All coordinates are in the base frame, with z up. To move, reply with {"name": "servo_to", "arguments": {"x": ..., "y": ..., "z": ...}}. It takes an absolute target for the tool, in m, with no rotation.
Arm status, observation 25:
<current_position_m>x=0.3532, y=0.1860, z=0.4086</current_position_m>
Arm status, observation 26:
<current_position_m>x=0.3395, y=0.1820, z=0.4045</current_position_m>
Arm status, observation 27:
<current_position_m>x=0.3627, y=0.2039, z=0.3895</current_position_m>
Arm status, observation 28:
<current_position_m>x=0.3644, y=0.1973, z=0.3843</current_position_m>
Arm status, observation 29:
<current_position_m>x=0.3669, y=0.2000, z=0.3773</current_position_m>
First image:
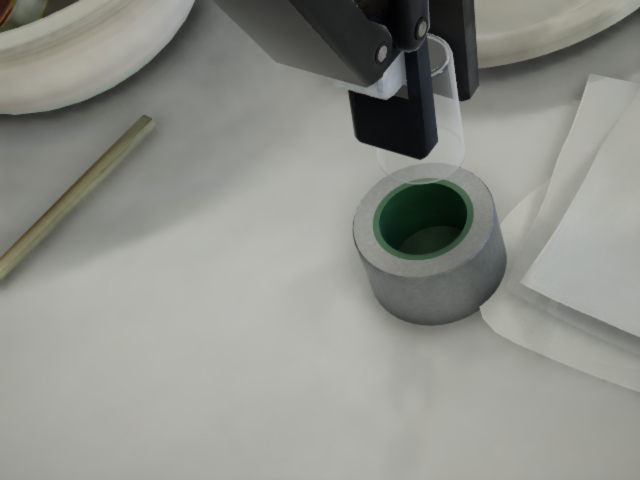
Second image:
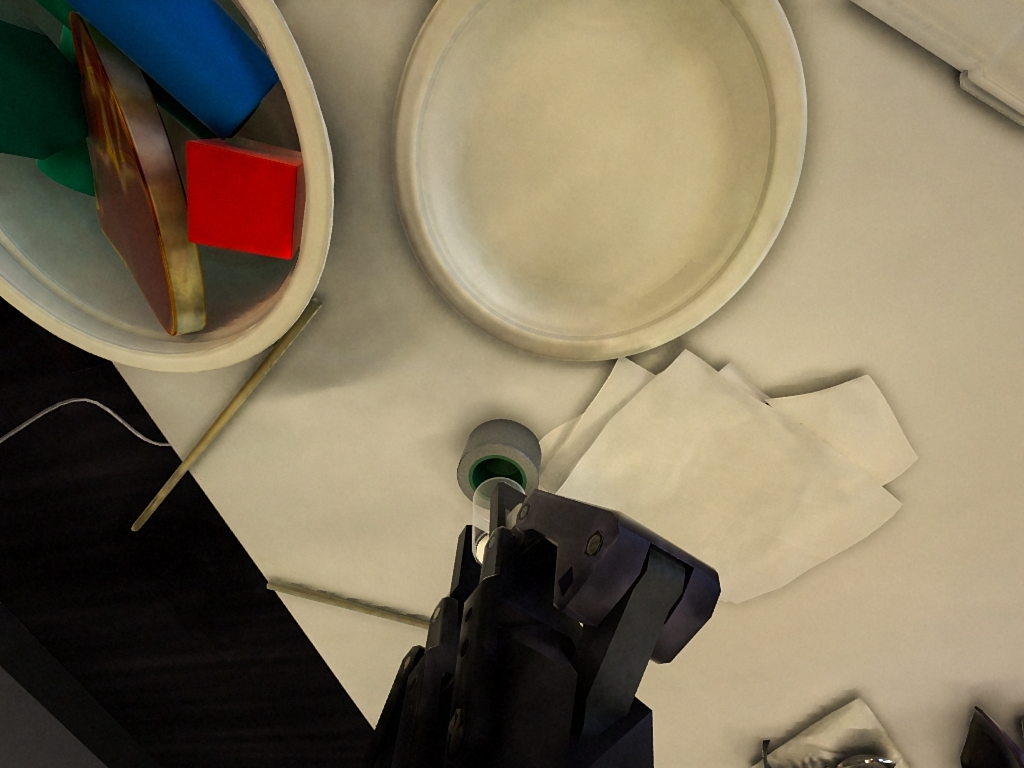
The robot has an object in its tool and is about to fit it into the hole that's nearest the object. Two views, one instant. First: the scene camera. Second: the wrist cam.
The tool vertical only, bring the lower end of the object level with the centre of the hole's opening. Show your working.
Now at x=0.3669, y=0.2000, z=0.3773
Move by x=0.0000, y=0.0000, z=-0.0216
x: 0.3669 + 0.0000 = 0.3669
y: 0.2000 + 0.0000 = 0.2000
z: 0.3773 - 0.0216 = 0.3557
Final answer: {"name": "servo_to", "arguments": {"x": 0.3669, "y": 0.2000, "z": 0.3557}}

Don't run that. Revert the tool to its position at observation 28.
{"name": "servo_to", "arguments": {"x": 0.3644, "y": 0.1973, "z": 0.3843}}

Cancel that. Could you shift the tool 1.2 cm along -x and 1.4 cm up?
{"name": "servo_to", "arguments": {"x": 0.3549, "y": 0.2000, "z": 0.3913}}
